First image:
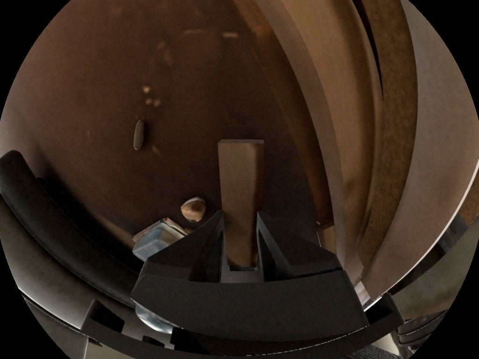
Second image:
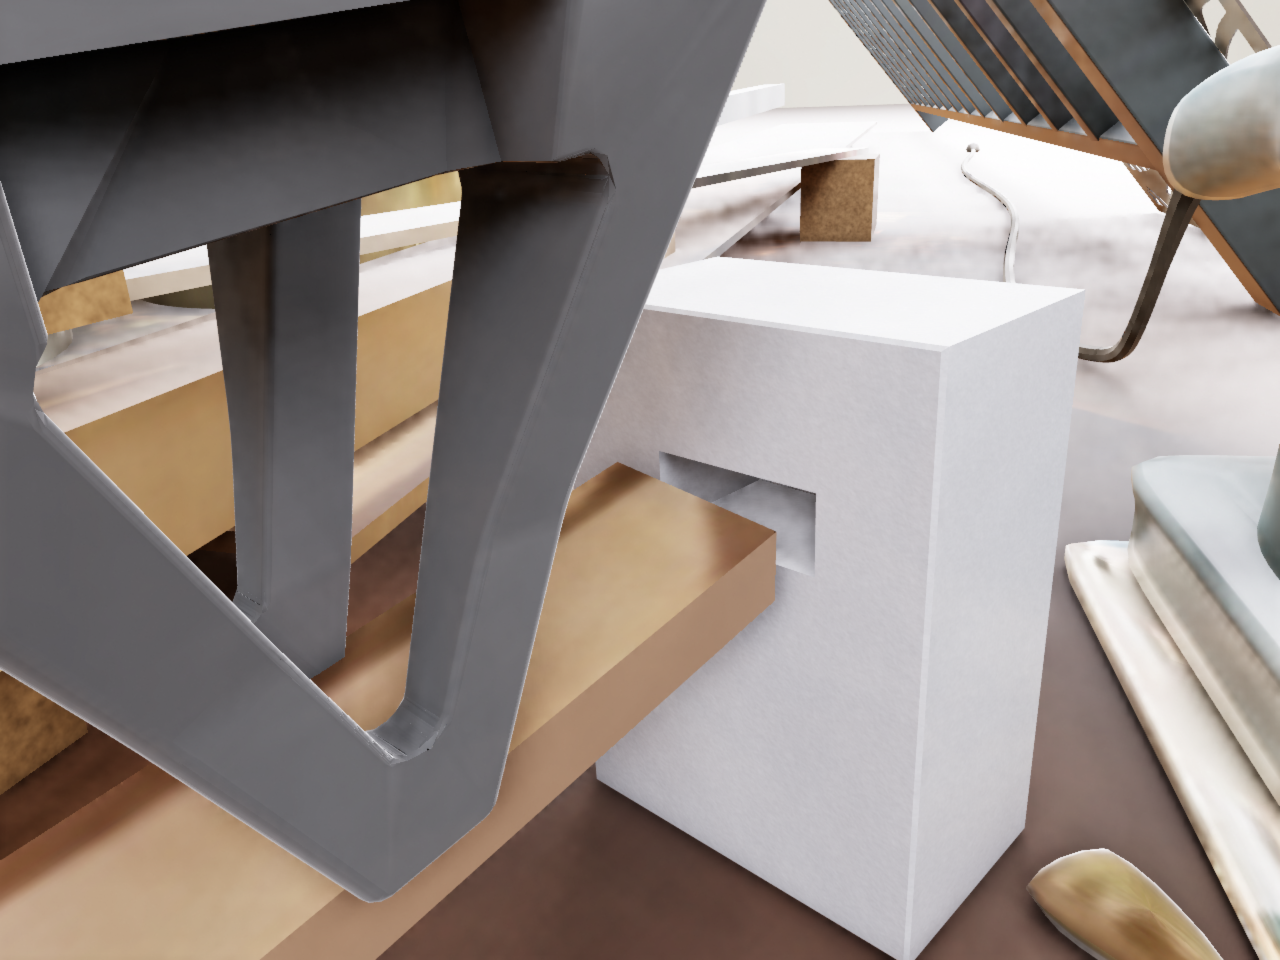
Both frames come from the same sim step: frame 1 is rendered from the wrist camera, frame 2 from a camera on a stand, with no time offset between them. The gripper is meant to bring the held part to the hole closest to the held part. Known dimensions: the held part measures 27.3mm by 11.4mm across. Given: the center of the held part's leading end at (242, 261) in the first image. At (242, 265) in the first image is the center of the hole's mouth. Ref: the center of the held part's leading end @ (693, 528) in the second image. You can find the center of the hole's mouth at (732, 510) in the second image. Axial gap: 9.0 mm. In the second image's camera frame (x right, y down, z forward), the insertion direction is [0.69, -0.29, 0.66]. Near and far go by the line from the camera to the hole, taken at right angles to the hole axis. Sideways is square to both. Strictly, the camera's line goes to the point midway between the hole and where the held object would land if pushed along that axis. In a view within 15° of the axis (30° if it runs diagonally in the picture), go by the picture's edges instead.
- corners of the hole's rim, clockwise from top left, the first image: (228, 260), (256, 259), (257, 270), (228, 271)
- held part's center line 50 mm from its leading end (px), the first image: (242, 222)
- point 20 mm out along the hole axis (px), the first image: (243, 255)
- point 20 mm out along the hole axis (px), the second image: (636, 558)
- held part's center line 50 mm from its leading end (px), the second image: (398, 752)
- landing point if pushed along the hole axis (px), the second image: (734, 508)
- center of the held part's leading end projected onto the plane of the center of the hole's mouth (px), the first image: (242, 265)
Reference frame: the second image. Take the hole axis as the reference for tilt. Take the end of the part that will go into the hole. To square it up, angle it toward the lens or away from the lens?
Away from the lens
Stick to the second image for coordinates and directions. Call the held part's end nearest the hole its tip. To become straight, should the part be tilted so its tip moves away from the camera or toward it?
It should be tilted so its tip moves away from the camera.
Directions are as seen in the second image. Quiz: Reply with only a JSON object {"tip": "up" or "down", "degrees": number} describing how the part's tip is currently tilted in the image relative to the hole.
{"tip": "up", "degrees": 9}
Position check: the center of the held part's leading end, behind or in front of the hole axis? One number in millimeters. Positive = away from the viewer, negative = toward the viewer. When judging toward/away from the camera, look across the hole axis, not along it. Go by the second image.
-1
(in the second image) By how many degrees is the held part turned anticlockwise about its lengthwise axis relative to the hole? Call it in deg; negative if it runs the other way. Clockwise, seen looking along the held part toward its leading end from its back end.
-8
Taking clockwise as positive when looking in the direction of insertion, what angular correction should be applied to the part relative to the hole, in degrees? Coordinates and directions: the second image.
-8°
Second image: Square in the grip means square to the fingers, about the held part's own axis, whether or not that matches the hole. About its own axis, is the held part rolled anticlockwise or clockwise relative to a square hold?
clockwise
